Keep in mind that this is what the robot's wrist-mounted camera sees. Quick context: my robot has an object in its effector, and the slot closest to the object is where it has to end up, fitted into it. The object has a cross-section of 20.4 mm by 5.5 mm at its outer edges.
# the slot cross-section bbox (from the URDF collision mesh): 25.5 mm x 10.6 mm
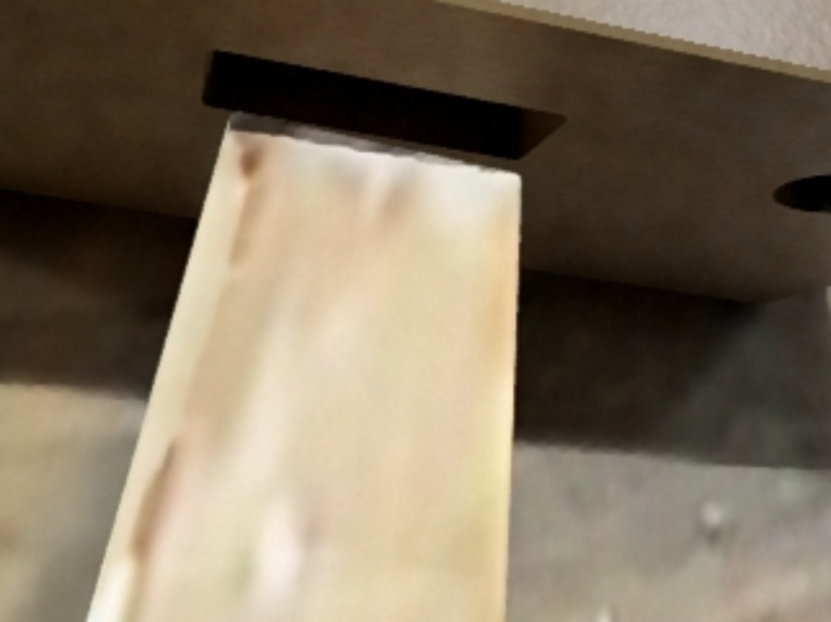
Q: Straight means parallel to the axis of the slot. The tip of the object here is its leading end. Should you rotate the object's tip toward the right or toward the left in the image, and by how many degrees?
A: Toward the left, 2°
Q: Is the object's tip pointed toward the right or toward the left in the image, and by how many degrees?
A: Toward the right, 2°
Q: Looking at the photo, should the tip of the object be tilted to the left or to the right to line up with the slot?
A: To the left.
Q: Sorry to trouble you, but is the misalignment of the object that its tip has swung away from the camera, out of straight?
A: Yes
